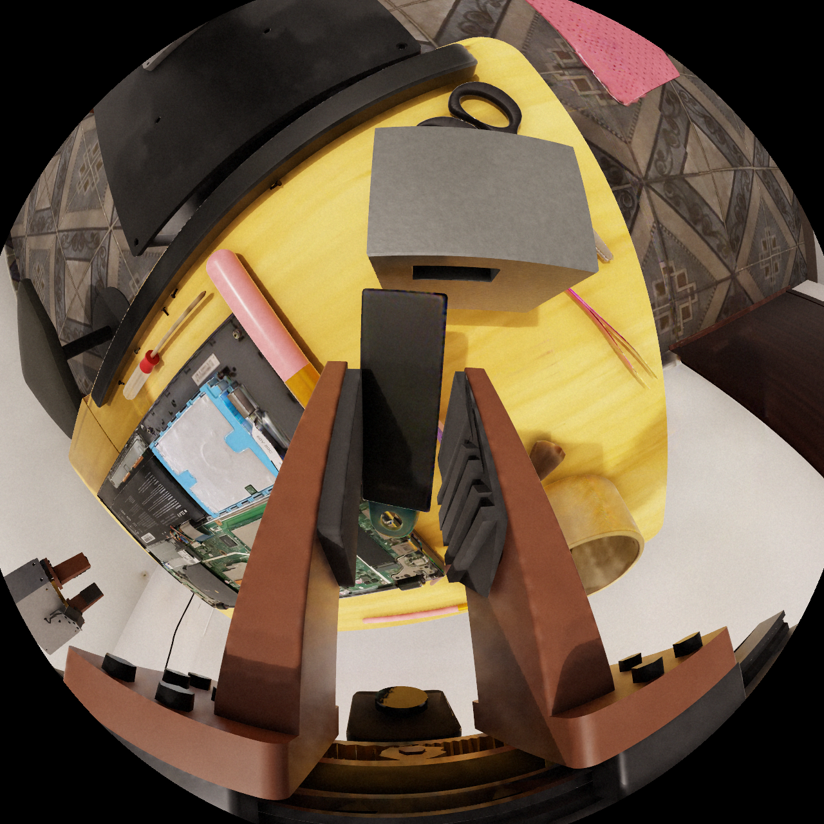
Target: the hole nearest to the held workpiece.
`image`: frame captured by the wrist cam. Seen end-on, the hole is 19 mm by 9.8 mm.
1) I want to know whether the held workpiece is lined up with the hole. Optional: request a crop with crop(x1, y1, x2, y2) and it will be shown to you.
crop(110, 140, 580, 610)
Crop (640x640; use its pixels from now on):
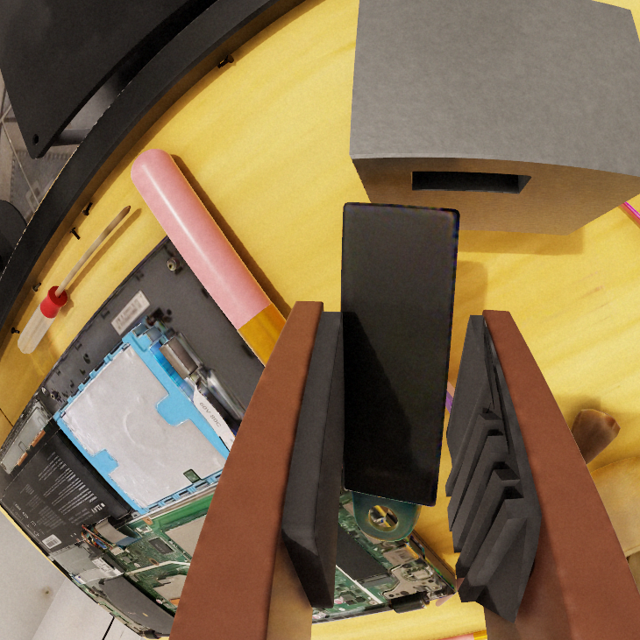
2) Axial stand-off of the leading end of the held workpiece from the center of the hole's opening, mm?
4.3 mm
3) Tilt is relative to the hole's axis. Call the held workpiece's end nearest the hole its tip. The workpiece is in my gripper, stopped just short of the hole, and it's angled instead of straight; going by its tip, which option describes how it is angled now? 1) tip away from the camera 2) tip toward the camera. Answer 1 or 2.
2
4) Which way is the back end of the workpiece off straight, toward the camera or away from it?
Away from the camera, by 13.8°.
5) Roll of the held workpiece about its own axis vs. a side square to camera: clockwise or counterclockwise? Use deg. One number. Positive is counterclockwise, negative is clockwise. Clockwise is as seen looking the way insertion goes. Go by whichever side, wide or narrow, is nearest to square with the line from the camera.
6.8
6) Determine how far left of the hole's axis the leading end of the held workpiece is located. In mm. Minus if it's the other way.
10.6
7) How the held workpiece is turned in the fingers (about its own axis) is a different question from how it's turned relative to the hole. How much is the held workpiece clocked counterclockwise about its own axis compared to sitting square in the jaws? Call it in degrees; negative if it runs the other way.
9.8
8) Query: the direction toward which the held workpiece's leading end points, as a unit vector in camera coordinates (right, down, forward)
[0.07, -0.93, -0.35]
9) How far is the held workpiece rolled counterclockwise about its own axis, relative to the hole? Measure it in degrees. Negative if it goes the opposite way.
3.6
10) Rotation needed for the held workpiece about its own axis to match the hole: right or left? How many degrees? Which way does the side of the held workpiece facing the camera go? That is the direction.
Right, 3.6°
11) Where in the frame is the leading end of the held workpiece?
(404, 205)
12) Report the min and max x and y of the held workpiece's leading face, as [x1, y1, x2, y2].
[342, 201, 460, 210]
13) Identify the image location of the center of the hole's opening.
(469, 182)
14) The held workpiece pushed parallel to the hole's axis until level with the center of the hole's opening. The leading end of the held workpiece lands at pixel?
(404, 180)
